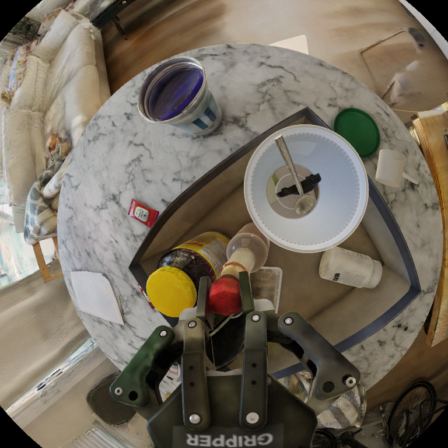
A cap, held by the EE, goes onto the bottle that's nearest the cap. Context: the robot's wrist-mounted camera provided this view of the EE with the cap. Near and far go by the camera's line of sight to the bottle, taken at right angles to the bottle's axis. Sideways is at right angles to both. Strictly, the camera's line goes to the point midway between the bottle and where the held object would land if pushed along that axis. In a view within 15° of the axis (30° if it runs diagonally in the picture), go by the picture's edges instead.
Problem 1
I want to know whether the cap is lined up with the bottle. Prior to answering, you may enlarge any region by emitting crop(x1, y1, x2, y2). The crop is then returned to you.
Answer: crop(180, 230, 280, 330)
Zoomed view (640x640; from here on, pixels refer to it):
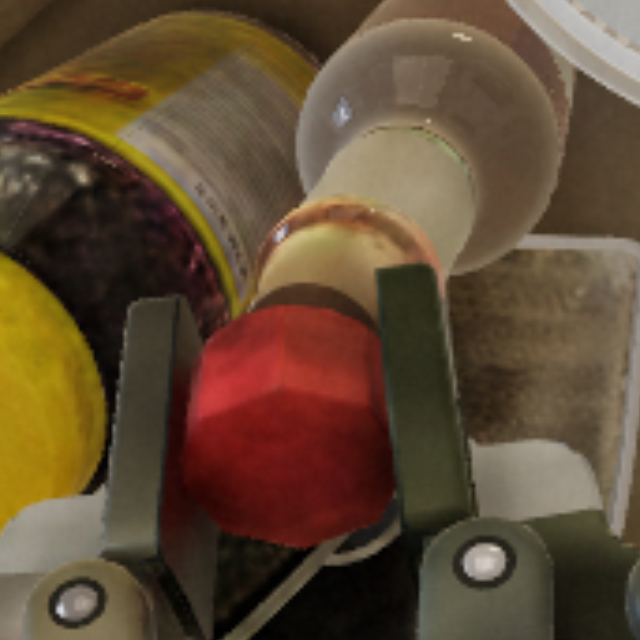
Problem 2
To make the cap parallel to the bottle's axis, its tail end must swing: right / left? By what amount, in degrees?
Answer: Left, 18°
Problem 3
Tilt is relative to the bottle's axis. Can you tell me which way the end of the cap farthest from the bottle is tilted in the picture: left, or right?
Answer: Right
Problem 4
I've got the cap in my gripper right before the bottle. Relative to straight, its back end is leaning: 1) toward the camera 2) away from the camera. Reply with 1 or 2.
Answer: 2
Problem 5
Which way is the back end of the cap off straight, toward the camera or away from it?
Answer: Away from the camera, by 7°.
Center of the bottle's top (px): (311, 349)
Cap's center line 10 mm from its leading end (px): (293, 445)
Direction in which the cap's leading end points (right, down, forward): [0.03, -0.38, 0.93]
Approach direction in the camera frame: [0.26, -0.15, 0.95]
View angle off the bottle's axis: 29°
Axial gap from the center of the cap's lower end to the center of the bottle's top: 9.6 mm
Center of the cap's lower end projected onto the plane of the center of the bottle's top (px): (315, 352)
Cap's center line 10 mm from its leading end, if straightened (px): (271, 427)
